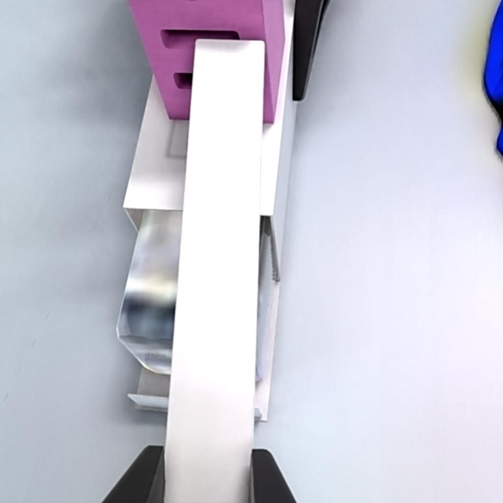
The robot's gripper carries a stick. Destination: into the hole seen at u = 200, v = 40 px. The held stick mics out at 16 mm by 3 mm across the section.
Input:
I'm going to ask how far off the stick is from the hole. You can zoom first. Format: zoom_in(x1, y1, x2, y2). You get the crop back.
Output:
zoom_in(70, 0, 370, 300)
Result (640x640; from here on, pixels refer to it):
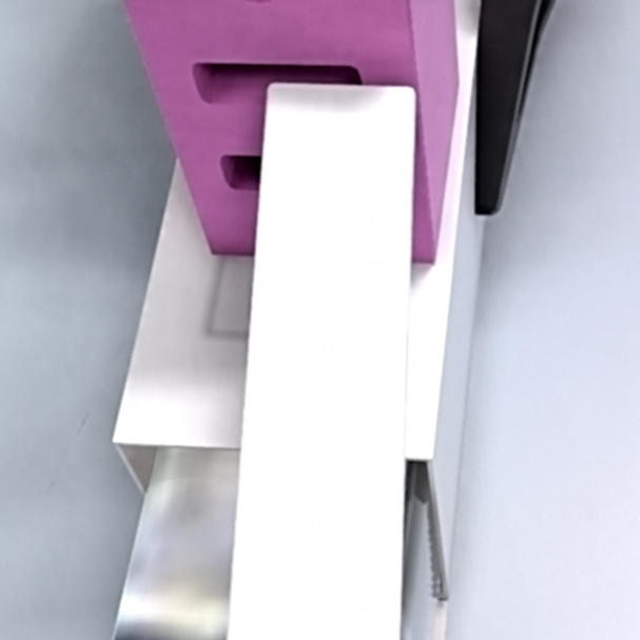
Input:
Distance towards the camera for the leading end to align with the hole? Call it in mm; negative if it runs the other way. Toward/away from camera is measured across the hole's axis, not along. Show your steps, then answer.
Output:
Leading end at (341, 92), hole at (278, 85)
Gap along the axis ≈ 3.7 mm
Pushed straight in, it lands at (346, 66)
Its miss has a component of 34.0 px closer to the camera
Scale that way ≈ 6.51 px/mm
Offset = 34.0 / 6.51 = 5.2 mm
Answer: -5.2
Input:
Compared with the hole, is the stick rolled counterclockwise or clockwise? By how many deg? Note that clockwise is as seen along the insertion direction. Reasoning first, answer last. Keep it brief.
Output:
Across its leading end, its midline runs from (268, 90) to (415, 94)
Matched to the hole, that would run from (269, 95) to (415, 89)
So it's rolled about 6° clockwise
Answer: clockwise, 6°
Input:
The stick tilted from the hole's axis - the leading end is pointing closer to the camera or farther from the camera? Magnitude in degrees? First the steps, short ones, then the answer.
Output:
If it were straight, the stick would be seen about 47° from end-on
It's seen about 52° from end-on
Its tail end leans 52 - 47 = 5° farther from the camera, so its leading end points closer to the camera
Answer: closer, 5°
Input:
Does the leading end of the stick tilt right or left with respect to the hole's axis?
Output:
left
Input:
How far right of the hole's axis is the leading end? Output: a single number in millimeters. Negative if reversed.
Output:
7.0
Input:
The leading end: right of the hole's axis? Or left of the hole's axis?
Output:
right
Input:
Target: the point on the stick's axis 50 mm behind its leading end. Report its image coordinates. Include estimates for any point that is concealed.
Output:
(319, 522)
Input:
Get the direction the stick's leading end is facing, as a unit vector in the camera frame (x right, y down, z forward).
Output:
[0.03, -0.94, 0.33]
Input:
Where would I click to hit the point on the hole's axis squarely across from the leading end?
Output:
(272, 110)
